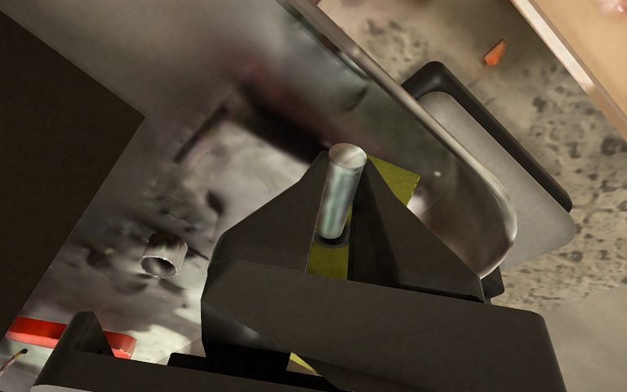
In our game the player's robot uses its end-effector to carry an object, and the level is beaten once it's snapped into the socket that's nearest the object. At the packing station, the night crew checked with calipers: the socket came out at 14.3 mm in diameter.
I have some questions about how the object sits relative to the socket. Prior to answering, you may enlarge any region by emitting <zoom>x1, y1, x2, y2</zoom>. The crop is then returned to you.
<zoom>250, 140, 390, 280</zoom>
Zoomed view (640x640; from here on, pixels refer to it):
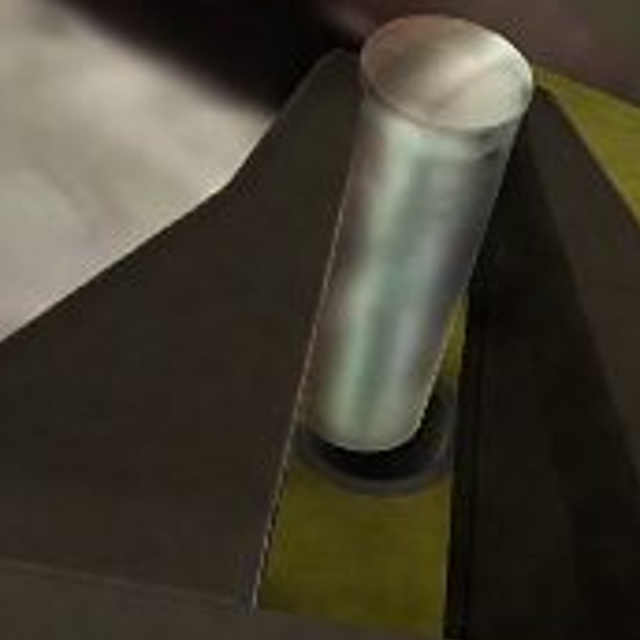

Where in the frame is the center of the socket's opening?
[373, 419]

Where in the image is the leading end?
[358, 405]

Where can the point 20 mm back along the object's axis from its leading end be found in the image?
[398, 254]

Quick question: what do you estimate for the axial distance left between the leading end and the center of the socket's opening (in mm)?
2

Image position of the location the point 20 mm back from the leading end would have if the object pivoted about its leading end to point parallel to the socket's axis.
[396, 257]

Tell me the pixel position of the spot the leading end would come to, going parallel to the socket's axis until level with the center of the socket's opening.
[354, 418]

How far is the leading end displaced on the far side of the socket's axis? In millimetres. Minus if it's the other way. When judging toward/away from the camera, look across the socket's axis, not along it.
0

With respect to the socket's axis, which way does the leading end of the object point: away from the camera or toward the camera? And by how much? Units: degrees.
1° toward

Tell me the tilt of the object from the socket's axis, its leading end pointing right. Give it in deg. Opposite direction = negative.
0

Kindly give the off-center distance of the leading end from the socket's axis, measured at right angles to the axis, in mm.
2
